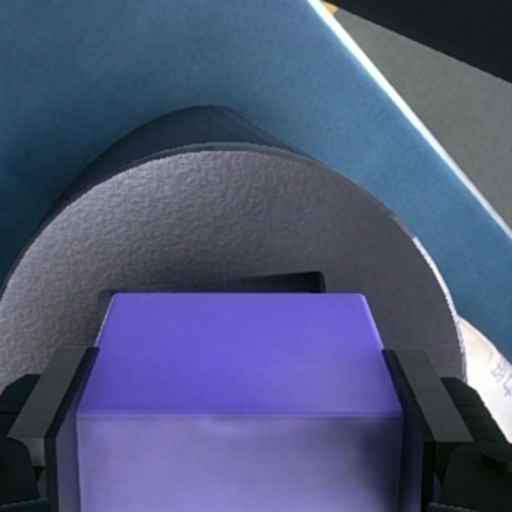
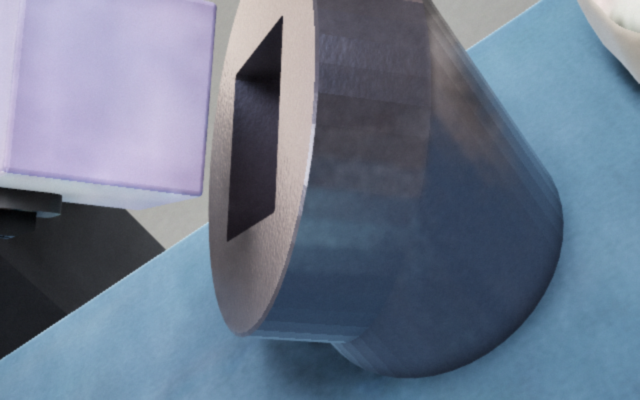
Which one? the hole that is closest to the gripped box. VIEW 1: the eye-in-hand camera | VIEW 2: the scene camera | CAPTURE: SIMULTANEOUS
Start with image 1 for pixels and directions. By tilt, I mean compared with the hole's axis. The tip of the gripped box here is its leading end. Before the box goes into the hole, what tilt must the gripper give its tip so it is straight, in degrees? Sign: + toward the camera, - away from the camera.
-10°
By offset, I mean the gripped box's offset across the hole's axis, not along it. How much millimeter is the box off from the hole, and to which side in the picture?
4 mm to the right
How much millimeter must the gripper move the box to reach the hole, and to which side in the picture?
4 mm to the left
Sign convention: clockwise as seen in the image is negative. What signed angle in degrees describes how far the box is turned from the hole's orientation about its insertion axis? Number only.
-5
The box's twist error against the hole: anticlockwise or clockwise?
The twist error is clockwise.
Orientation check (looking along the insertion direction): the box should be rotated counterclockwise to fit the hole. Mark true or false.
True
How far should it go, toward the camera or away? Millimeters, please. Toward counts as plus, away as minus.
-4 mm
